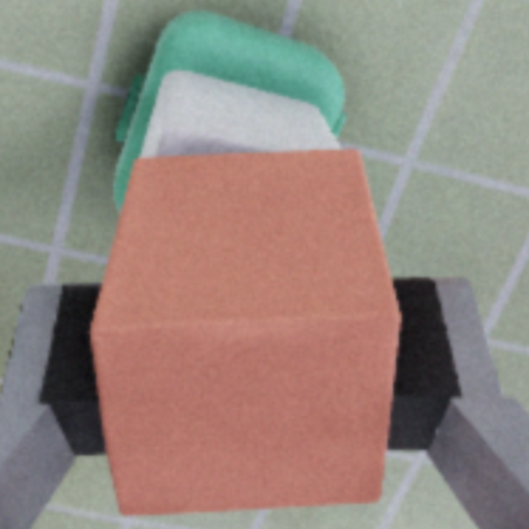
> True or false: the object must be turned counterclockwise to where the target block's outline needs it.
False
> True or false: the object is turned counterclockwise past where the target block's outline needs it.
True
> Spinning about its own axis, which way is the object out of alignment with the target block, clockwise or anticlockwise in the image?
It's out anticlockwise.
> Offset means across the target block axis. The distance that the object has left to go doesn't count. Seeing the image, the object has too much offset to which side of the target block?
The right
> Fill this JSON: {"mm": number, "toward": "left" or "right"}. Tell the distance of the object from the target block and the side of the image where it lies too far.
{"mm": 1.9, "toward": "right"}
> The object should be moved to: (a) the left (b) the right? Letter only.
a
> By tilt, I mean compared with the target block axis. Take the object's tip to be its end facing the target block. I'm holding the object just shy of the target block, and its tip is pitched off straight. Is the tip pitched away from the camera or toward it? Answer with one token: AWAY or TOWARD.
TOWARD
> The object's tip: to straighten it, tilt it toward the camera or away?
Away, by 5°.
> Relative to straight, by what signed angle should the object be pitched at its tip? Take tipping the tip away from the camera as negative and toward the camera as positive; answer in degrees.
-5°
